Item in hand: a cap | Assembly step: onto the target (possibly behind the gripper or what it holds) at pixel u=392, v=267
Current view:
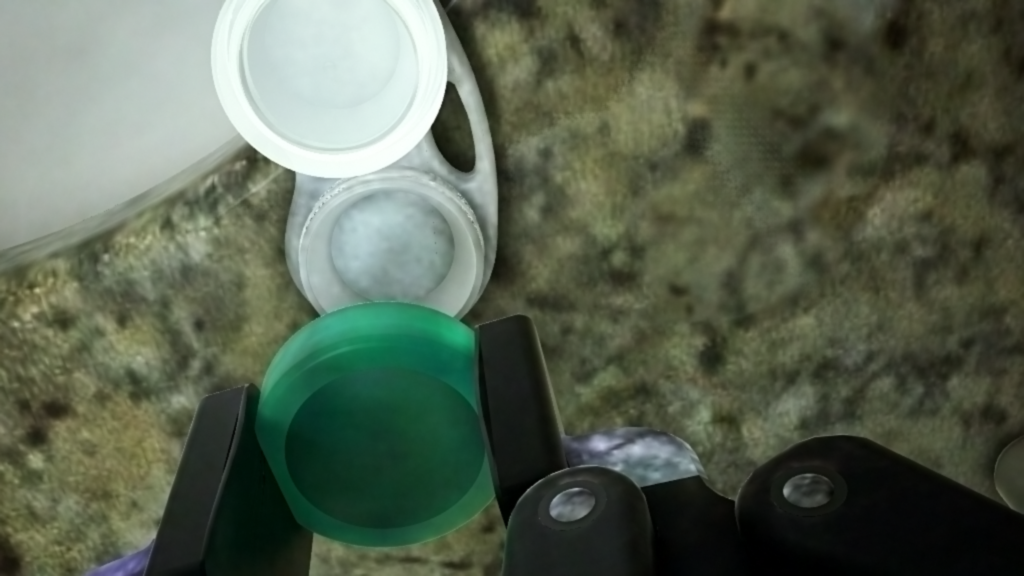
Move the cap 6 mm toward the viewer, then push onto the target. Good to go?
Not yet. Swing the cap's tail end 2.1° to the left and 2.6° toward the viewer, pivoting on its leading end. Then make that move, and guide it straight on.
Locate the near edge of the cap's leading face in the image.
[392, 299]
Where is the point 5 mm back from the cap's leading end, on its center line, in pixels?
[385, 430]
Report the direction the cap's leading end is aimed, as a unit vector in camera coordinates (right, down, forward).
[-0.10, -0.48, 0.87]
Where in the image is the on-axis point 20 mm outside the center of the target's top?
[388, 331]
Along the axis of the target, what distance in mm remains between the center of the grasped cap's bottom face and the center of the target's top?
28 mm
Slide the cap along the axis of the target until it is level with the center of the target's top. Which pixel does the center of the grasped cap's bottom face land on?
[391, 306]
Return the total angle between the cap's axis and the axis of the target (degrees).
3.3
